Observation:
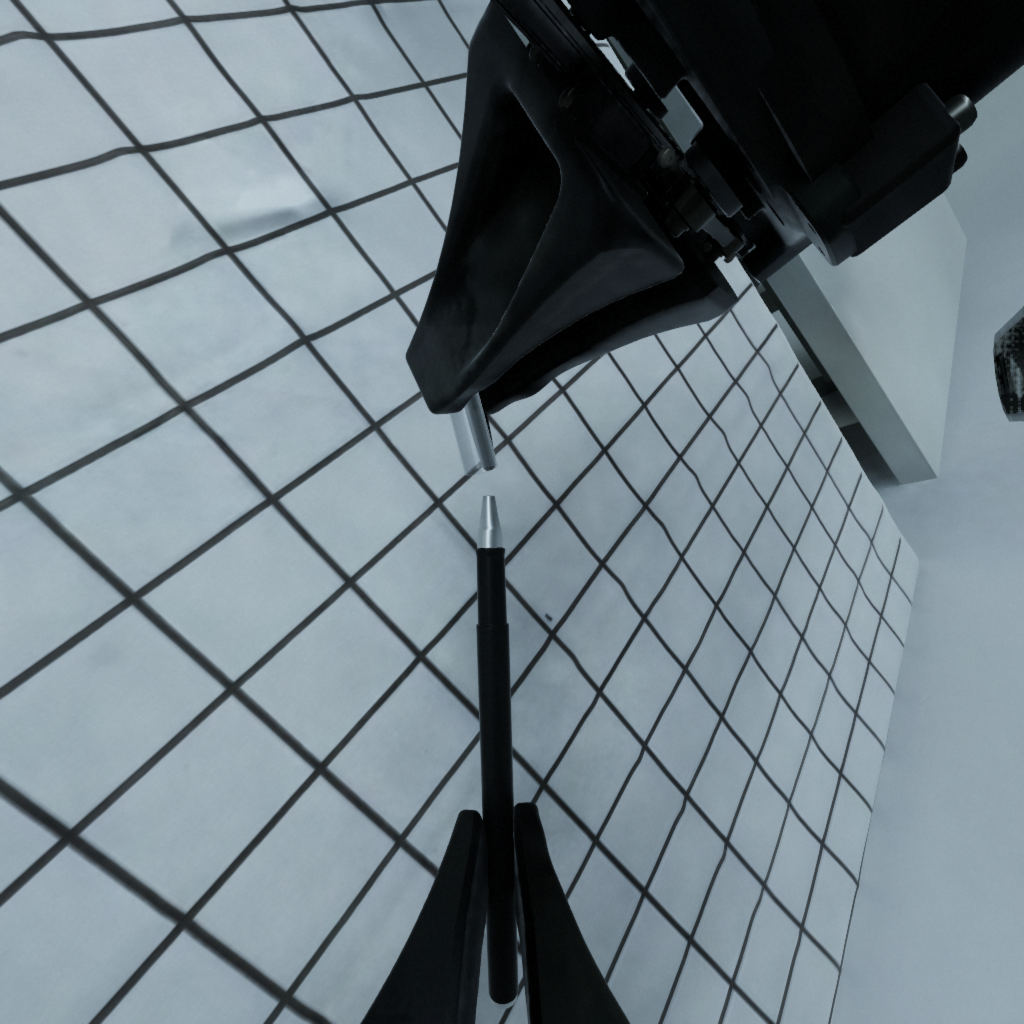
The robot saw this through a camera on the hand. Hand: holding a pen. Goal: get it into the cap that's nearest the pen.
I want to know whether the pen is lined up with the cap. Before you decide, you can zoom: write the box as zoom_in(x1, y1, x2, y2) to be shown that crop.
zoom_in(370, 430, 550, 610)
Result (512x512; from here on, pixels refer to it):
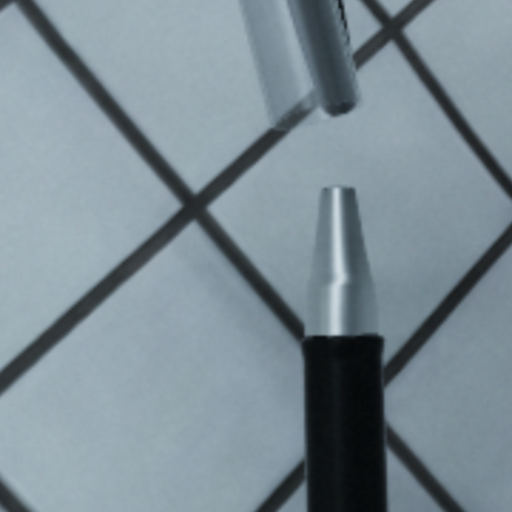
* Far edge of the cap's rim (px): (318, 122)
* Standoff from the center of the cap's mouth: 0.73 cm
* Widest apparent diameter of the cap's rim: 89 px
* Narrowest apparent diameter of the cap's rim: 15 px
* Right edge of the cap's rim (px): (360, 104)
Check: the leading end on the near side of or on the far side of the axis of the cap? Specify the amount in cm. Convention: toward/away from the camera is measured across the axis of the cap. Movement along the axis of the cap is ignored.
0.24 cm to the far side
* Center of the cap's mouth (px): (317, 115)
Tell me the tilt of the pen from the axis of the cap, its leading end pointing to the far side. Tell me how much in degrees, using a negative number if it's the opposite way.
1
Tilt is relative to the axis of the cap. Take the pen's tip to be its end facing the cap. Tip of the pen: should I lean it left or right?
Left.
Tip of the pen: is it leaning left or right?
Right.
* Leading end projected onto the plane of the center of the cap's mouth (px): (319, 118)
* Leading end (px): (337, 187)
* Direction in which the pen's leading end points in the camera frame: [-0.03, -1.00, 0.09]
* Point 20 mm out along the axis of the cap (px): (367, 307)
